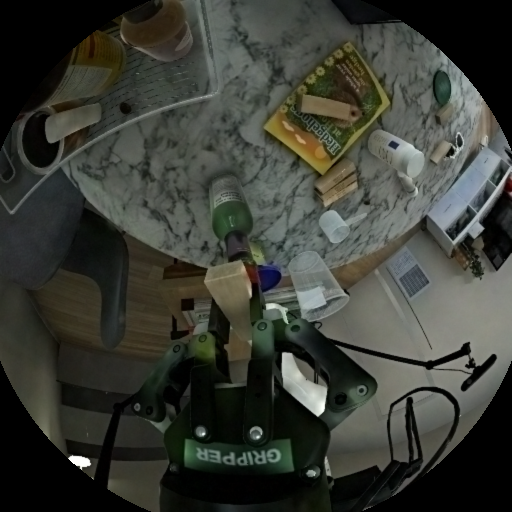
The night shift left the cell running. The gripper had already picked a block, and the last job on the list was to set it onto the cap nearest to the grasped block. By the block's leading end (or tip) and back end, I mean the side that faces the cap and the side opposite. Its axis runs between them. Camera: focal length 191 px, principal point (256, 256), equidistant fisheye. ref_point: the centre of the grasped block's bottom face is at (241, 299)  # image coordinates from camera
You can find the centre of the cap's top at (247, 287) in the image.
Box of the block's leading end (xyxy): [207, 258, 267, 328]
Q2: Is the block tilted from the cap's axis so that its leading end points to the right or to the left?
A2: Right
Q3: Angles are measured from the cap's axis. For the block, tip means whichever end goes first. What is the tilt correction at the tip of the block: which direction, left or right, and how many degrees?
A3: Left, 9°
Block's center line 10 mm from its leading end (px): (241, 309)
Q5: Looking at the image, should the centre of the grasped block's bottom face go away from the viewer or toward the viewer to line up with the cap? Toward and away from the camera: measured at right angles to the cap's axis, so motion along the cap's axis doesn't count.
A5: Away
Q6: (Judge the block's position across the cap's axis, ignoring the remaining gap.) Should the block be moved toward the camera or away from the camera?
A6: away from the camera
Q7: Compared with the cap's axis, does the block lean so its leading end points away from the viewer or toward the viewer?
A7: Away
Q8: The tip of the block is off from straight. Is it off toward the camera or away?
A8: away
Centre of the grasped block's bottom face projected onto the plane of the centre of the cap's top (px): (238, 286)
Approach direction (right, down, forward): [-0.23, -0.74, 0.64]
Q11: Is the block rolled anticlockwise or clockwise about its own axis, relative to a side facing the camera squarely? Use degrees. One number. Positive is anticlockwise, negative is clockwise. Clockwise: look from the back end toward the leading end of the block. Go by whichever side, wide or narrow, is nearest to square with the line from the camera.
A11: 19
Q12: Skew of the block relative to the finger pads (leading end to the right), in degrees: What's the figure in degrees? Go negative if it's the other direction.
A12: 1
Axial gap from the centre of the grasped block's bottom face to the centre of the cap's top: 13 mm
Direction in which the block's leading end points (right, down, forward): [-0.04, -0.55, 0.83]
